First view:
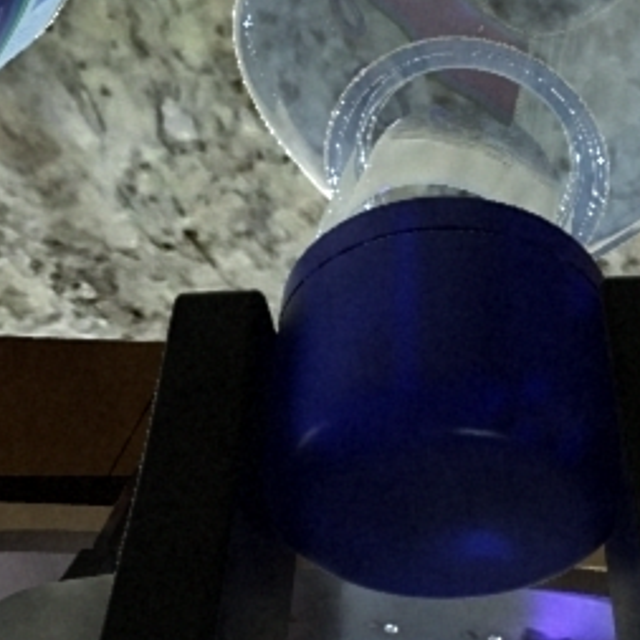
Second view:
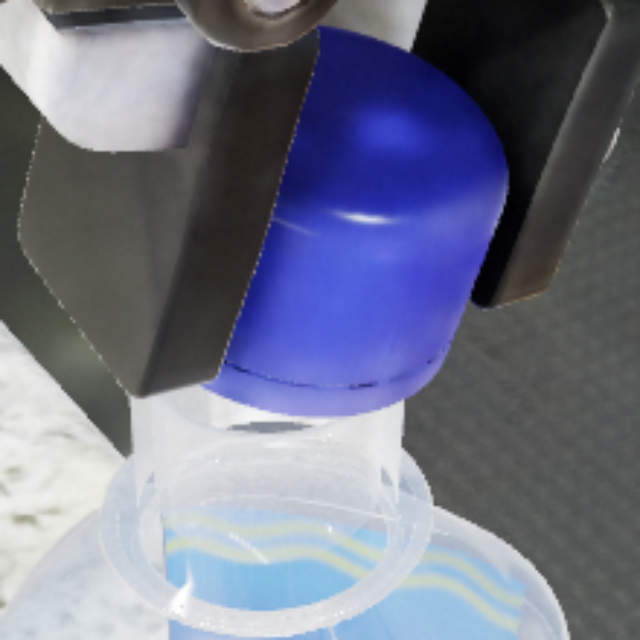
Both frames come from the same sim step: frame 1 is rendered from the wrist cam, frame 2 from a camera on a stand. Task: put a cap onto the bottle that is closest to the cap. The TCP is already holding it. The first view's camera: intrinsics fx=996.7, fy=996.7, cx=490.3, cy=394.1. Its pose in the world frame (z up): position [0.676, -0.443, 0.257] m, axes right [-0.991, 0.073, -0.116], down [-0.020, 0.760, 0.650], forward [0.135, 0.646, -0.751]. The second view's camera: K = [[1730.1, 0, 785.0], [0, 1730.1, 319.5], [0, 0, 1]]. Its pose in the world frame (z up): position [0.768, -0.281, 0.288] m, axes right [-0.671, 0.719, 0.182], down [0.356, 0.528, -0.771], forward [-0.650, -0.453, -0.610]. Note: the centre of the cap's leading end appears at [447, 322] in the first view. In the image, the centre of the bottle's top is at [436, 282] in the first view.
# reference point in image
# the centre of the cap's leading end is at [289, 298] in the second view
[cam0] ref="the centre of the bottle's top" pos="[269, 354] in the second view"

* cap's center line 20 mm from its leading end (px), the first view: [448, 502]
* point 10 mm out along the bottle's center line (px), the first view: [419, 345]
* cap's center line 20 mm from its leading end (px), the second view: [343, 133]
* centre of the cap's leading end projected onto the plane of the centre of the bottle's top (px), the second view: [289, 348]
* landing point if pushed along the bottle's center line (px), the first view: [456, 284]

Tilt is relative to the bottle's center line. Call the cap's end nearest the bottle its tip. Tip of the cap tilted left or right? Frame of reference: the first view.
Left

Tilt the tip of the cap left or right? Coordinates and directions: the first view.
Right

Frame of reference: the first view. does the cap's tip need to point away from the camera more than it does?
yes

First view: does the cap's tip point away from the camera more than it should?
no
